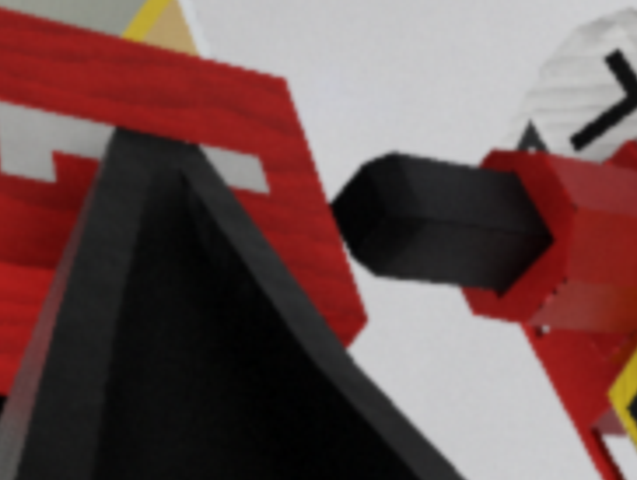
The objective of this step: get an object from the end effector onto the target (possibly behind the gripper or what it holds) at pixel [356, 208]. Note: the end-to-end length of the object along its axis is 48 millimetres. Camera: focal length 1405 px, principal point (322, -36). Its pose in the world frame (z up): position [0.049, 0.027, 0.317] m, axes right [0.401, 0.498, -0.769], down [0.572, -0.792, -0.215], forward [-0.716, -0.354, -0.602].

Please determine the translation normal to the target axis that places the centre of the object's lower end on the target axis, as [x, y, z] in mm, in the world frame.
[-4.9, 2.7, 0.0]
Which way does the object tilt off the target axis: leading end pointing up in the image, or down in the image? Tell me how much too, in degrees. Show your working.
Leading end at (288, 241)
30 mm back along its center line: (60, 199)
If it were straight, that would be at (74, 214)
The difference has a component of 13.2 px up in the image
At about 9.17 px/mm, that's 13.2 / 9.17 = 1.4 mm
Its tail end leans asin(1.4 / 30) = 3° that way, so its leading end points down in the image
Final answer: Down, 3°
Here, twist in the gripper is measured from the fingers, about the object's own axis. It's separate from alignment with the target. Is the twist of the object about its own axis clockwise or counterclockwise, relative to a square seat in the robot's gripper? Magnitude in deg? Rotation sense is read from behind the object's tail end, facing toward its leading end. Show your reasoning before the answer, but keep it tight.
Across its leading end, its midline runs from (252, 291) to (325, 188)
Square in the fingers, that would run from (251, 286) to (326, 193)
So it's rolled about 5° counterclockwise
Final answer: Counterclockwise, 5°
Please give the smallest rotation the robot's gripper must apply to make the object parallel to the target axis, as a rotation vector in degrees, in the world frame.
[-3, 8, 0]
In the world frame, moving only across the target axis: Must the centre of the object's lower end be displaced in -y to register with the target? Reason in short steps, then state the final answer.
Move down in the image ≈ -5.2 mm, along [0.63, -0.77, 0.00]
Move away from the camera ≈ 2.1 mm, along [-0.77, -0.63, 0.00]
y: -5.2 × -0.77 + 2.1 × -0.63 = 2.7 mm
Final answer: No
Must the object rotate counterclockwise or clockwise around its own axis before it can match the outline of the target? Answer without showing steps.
Clockwise
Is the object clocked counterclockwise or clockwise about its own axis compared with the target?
Counterclockwise
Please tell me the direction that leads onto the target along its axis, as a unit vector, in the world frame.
[0.00, 0.00, -1.00]
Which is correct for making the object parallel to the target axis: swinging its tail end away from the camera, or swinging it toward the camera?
Toward
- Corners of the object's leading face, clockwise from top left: (286, 77), (371, 321), (289, 427), (221, 177)
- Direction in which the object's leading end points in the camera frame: [0.84, 0.25, 0.48]
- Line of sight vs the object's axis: 60°
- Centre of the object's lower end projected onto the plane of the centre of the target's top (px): (362, 250)
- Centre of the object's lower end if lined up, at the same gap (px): (283, 197)
